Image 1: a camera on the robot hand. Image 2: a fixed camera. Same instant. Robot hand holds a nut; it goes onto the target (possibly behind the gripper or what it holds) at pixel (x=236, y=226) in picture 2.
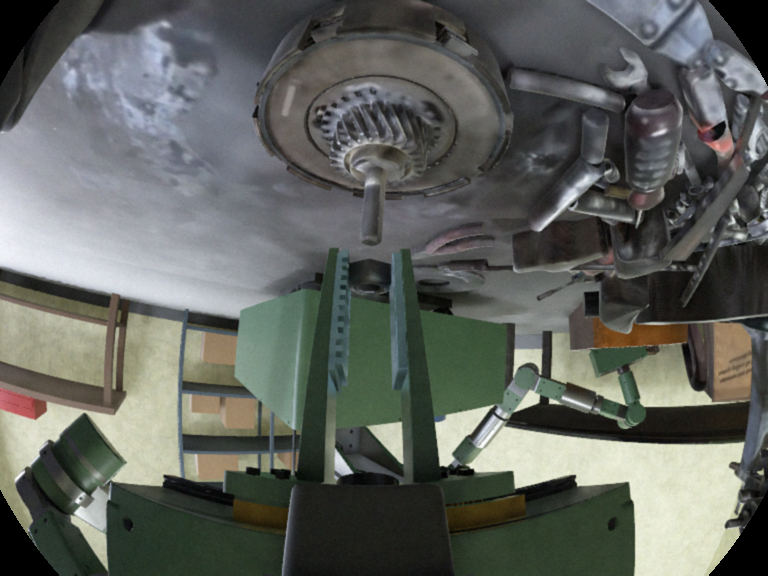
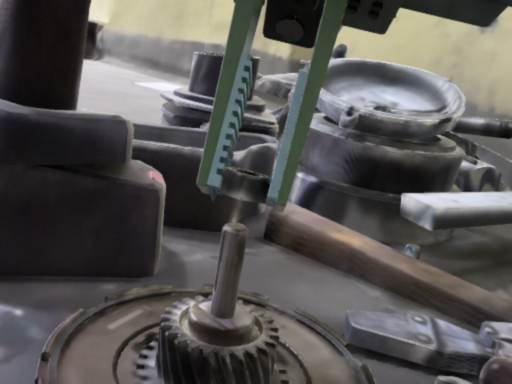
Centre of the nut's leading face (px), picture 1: (369, 268)
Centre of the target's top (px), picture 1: (370, 242)
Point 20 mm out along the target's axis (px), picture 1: (366, 290)
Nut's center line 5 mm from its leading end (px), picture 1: (369, 280)
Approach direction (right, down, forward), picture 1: [0.07, -0.98, 0.20]
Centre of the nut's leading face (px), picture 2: (242, 196)
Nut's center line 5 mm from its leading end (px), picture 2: (246, 182)
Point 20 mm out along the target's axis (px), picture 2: (244, 171)
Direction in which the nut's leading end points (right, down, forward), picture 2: [-0.24, 0.96, 0.14]
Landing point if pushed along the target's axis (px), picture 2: (237, 225)
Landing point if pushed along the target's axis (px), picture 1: (371, 242)

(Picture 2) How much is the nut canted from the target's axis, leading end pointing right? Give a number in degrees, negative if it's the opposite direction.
-4

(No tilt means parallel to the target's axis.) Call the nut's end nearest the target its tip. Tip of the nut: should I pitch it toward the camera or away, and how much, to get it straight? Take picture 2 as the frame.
Away, 8°
